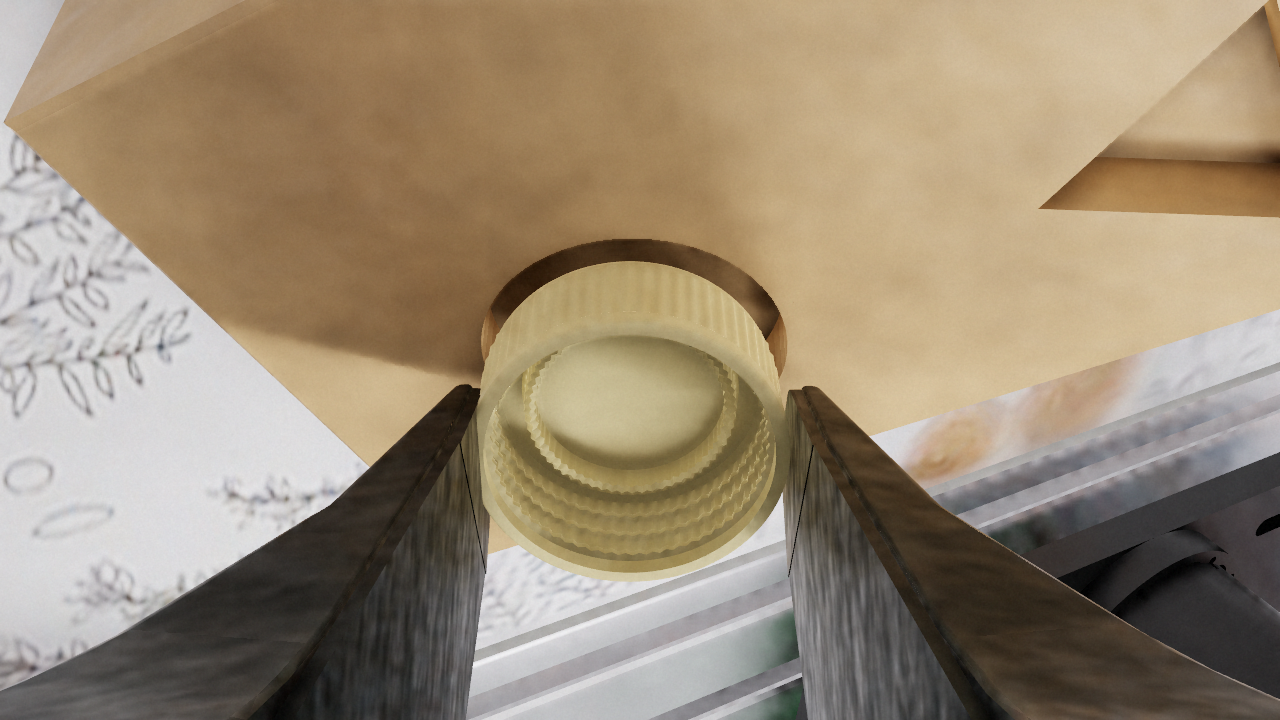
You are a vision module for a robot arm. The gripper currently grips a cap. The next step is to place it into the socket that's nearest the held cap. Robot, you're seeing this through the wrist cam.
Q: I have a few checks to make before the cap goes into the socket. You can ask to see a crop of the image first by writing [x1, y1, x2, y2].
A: [440, 80, 960, 600]
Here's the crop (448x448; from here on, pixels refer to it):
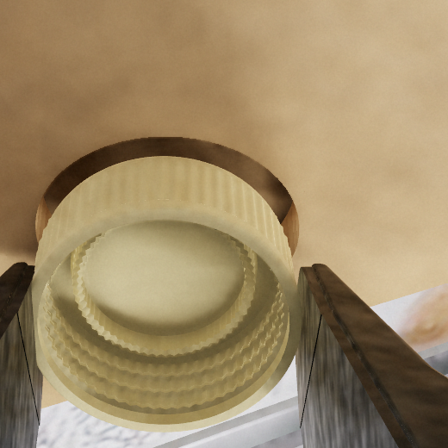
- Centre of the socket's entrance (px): [167, 234]
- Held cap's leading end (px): [164, 260]
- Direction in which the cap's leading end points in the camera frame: [0.00, -0.53, 0.85]
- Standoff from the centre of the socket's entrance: 5 mm
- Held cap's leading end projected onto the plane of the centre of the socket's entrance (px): [164, 232]
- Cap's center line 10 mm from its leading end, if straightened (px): [162, 326]
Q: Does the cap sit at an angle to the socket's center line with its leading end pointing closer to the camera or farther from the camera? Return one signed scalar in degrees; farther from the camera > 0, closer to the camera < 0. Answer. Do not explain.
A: 15
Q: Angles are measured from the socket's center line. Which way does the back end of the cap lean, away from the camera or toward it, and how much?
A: Toward the camera, 15 degrees.
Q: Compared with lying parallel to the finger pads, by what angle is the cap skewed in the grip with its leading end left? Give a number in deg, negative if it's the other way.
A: 0
